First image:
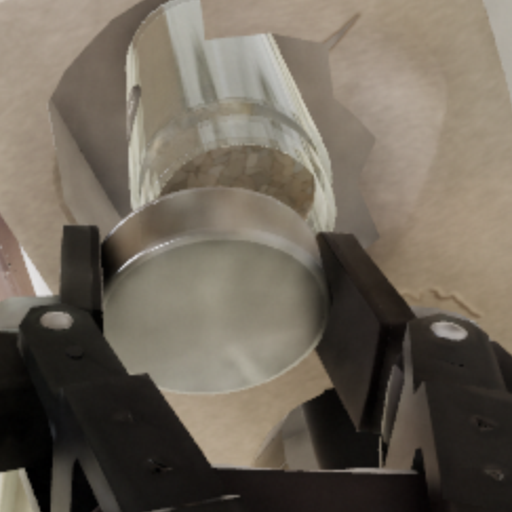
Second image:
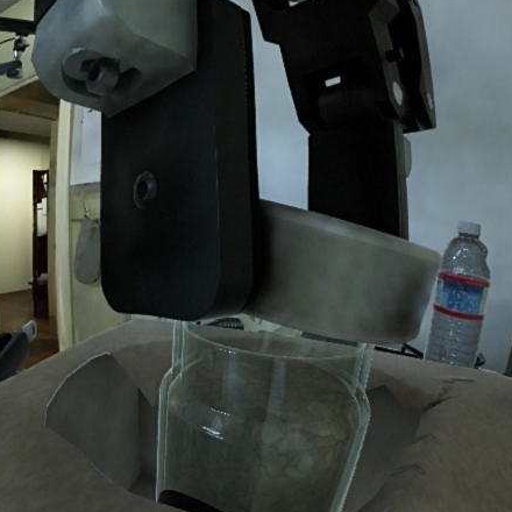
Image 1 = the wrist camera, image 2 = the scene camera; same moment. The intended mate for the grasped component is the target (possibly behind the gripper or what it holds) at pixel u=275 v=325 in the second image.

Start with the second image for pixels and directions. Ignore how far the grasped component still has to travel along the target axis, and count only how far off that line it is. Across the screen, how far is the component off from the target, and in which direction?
1 mm to the right
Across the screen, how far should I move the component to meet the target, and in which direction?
1 mm to the left
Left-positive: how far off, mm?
-1 mm
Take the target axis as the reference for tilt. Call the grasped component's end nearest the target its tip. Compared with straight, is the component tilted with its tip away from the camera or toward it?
It's tilted with its tip away from the camera.
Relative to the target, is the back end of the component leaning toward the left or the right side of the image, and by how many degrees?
Toward the right side, 9 degrees
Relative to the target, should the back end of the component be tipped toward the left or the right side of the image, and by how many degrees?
Toward the left side, 9 degrees
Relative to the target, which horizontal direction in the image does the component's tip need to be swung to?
Right
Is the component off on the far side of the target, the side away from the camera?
No
